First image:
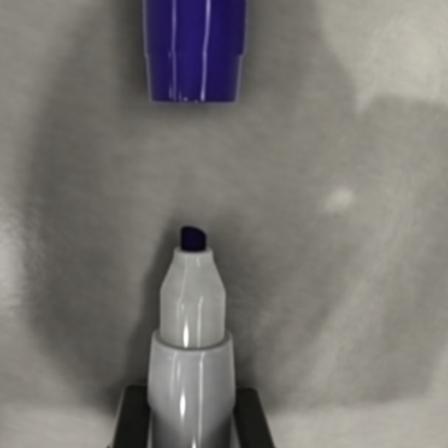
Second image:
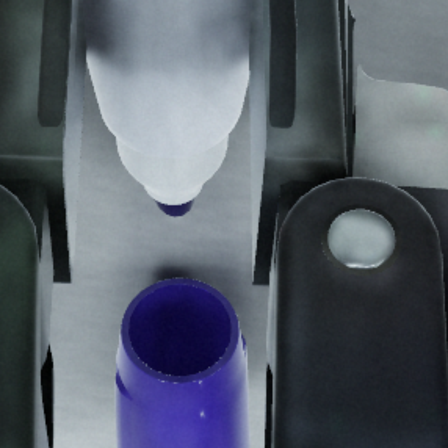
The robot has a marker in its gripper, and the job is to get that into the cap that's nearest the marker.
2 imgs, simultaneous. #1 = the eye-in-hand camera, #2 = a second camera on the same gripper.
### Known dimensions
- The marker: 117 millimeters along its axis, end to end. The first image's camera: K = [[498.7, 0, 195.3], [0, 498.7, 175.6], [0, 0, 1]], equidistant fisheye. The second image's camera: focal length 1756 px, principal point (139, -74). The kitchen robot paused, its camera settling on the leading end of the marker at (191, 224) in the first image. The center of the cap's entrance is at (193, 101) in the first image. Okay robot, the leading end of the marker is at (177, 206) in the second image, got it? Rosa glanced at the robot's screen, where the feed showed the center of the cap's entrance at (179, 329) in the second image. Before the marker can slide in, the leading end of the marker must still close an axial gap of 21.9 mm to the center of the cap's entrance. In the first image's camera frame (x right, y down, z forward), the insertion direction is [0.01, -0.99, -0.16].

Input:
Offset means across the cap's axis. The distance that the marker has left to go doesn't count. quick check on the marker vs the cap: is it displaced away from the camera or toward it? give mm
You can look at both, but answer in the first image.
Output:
away from the camera, 3.2 mm
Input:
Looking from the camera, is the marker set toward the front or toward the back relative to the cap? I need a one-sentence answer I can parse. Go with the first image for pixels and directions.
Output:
It is set toward the back.
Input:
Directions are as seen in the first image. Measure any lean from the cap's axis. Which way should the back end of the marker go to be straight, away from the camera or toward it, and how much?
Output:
Away from the camera, 4 degrees.
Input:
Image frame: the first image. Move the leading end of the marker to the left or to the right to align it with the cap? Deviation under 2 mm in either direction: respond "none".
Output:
none
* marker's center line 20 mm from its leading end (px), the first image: (190, 328)
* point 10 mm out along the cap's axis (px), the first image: (192, 161)
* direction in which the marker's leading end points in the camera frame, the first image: [0.01, -1.00, -0.09]
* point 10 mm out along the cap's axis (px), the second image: (178, 286)
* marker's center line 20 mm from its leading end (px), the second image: (175, 113)
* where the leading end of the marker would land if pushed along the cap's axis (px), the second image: (180, 306)
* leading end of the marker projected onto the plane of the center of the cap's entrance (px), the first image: (192, 101)
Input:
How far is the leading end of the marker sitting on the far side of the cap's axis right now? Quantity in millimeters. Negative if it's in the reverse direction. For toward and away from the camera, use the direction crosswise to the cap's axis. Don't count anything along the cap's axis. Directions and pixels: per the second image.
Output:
3.2
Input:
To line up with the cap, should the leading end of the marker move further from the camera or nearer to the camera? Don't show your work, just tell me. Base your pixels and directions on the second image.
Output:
nearer
